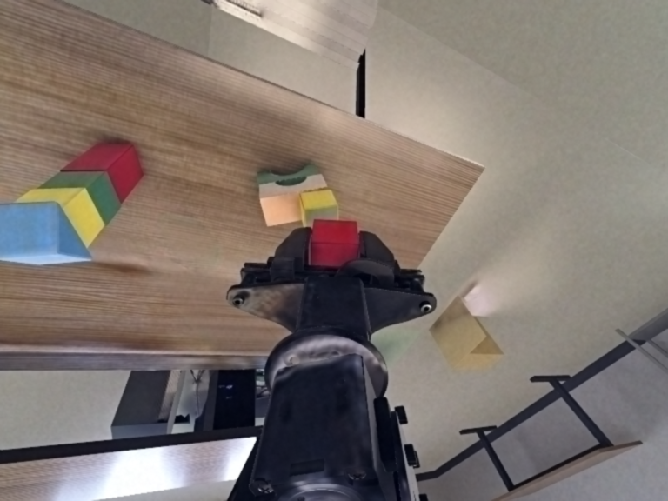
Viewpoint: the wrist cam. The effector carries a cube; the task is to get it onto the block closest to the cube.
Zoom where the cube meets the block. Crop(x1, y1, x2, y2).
crop(260, 140, 390, 270)
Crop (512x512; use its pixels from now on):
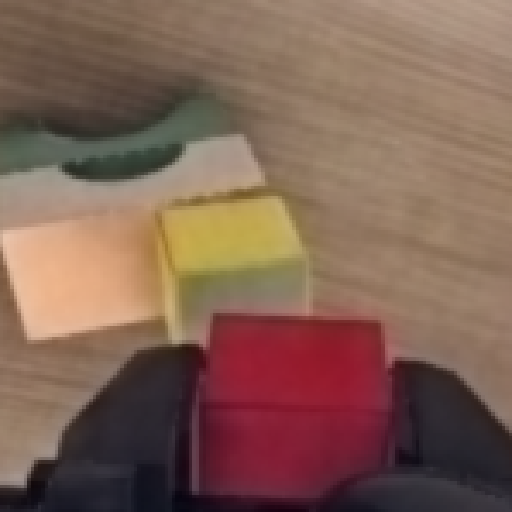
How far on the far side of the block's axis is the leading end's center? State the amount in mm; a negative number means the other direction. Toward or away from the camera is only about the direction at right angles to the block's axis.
-8.3
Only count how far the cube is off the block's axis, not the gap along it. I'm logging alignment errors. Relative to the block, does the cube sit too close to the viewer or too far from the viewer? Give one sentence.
It sits too close to the viewer.
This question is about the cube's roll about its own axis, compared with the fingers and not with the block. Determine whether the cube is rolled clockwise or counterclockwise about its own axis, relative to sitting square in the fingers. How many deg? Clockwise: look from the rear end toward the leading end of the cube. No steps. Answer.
Clockwise, 0.4 deg
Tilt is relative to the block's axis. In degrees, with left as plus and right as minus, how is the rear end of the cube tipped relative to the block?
+11.5°
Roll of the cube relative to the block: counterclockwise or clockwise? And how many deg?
Clockwise, 4.6 deg
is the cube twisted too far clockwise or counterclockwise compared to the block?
clockwise
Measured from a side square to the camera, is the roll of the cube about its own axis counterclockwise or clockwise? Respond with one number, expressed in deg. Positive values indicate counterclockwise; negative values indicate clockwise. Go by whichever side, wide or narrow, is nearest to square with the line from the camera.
-2.1
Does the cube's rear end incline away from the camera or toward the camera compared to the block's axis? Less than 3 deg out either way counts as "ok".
Toward
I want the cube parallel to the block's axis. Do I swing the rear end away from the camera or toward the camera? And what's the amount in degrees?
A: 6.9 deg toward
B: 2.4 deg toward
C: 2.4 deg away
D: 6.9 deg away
D
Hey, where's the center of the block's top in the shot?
(245, 326)
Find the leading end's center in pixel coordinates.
(293, 382)
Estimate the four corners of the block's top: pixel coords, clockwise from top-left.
(170, 274), (311, 255), (313, 373), (183, 392)
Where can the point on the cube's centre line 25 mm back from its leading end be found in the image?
(292, 462)
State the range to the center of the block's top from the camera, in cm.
23.6 cm
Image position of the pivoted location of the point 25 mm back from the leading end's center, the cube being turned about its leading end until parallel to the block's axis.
(325, 467)
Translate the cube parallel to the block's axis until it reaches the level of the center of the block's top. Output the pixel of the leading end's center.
(257, 286)
